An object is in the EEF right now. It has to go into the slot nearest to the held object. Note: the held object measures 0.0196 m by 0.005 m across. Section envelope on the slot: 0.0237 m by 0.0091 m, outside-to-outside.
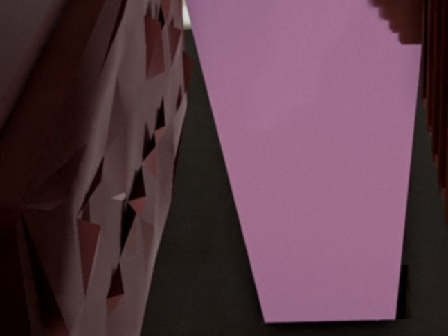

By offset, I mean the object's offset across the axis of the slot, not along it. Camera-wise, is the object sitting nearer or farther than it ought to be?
nearer
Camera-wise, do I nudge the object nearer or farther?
farther
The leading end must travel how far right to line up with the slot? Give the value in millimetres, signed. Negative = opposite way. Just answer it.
1.0
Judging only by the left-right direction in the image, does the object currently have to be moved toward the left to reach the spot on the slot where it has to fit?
No
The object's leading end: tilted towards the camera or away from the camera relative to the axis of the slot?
Away
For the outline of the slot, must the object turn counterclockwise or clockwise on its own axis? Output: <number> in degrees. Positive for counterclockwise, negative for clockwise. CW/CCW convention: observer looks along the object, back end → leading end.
1
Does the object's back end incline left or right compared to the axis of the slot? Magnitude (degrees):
0 degrees
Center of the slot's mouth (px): (335, 294)
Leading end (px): (329, 304)
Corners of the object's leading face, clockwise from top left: (265, 289), (393, 286), (395, 319), (265, 322)
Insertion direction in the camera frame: [0.02, 0.65, 0.76]
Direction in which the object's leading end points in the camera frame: [0.01, 0.57, 0.82]
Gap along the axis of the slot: 5.4 mm
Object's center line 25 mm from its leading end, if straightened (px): (324, 226)
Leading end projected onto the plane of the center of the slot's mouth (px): (330, 318)
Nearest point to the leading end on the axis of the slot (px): (334, 279)
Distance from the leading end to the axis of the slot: 4.0 mm
